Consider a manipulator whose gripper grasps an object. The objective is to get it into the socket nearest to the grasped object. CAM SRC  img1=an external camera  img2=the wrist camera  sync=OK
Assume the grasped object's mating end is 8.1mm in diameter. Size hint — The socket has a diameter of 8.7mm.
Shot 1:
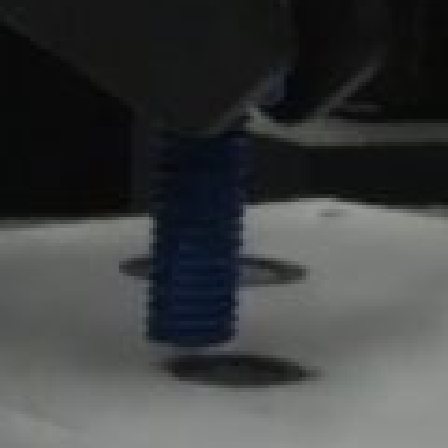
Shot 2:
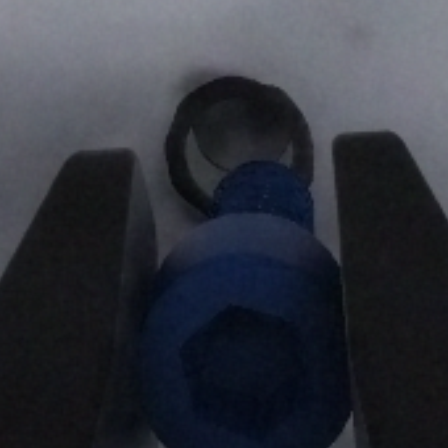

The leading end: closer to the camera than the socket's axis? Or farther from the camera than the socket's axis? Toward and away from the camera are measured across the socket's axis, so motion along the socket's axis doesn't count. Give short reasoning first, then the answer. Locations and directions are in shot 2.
Shot 2: leading end at [262, 210], socket at [238, 153]
Shot 1: leading end at [190, 337], socket at [236, 369]
Let g be the gap along the axis, d the offset away from shot 2's camera, and s the offset to the right in shot 2
s ≈ 2.3 mm
In shot 2 it looks 4.0 mm out along the axis: 0.27 g + 0.96 d - 0.04 s = 4.0
In shot 1 it looks 2.6 mm out along the axis: 0.97 g + 0.15 d - 0.18 s = 2.6
Solving: g = 2.6 mm, d = 3.5 mm
Answer: Farther
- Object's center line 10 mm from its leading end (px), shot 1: [197, 221]
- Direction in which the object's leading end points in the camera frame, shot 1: [-0.04, 0.92, 0.38]
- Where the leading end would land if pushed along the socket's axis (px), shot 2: [262, 200]
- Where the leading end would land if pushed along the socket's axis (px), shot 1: [188, 366]

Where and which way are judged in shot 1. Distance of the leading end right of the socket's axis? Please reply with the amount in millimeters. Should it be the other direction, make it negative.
-4.2

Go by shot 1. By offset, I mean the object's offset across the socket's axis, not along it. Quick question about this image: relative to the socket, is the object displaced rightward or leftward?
It's displaced leftward.
